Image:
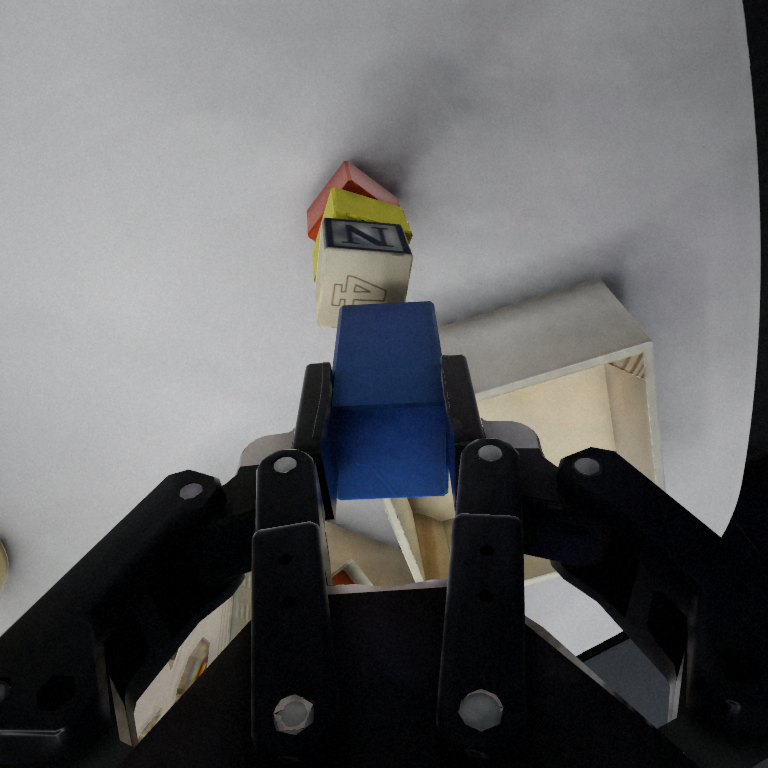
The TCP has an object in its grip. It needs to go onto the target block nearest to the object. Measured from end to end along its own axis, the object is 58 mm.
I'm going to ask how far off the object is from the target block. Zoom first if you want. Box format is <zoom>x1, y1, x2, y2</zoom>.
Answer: <zoom>230, 260, 550, 580</zoom>
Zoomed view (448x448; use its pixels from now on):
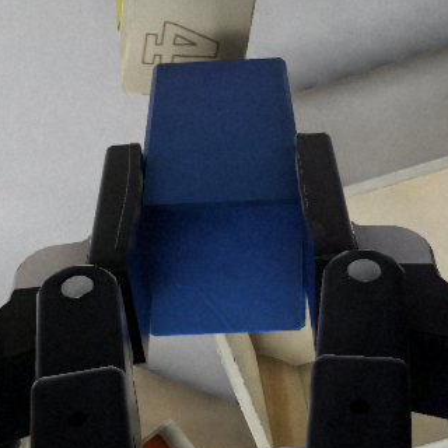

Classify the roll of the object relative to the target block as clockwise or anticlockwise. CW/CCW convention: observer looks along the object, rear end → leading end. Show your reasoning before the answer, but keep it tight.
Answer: Across its leading end, its midline runs from (156, 120) to (286, 114)
Matched to the target block, that would run from (157, 109) to (285, 125)
So it's rolled about 11° anticlockwise
So: Anticlockwise

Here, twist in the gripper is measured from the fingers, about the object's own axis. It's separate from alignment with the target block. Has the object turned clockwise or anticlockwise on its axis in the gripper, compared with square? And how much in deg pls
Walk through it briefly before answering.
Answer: Across its leading end, its midline runs from (156, 120) to (286, 114)
Square in the fingers, that would run from (157, 121) to (286, 113)
So it's rolled about 1° clockwise
So: Clockwise, 1°

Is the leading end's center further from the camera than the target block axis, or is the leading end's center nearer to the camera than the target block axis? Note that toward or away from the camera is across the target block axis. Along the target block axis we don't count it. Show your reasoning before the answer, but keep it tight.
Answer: Leading end at (221, 117), target block at (187, 45)
Gap along the axis ≈ 22.1 mm
Pushed straight on, it lands at (211, 72)
Its miss has a component of 31.5 px further from the camera
Scale that way ≈ 3.67 px/mm
Offset = 31.5 / 3.67 = 8.6 mm
So: Further

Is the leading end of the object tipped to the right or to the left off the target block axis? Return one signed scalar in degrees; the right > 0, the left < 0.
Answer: 5

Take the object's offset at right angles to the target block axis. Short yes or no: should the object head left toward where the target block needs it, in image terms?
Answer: Yes

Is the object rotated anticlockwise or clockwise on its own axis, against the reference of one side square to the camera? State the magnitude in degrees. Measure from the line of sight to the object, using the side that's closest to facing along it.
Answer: Anticlockwise, 2°

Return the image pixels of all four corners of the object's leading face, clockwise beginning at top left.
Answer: (151, 62), (285, 55), (287, 169), (162, 174)

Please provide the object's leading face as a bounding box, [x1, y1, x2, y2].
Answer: [151, 55, 287, 174]

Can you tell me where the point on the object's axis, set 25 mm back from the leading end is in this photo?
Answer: (222, 175)

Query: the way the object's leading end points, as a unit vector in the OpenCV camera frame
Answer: [0.00, -0.52, 0.85]

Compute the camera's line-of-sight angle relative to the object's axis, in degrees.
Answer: 28°
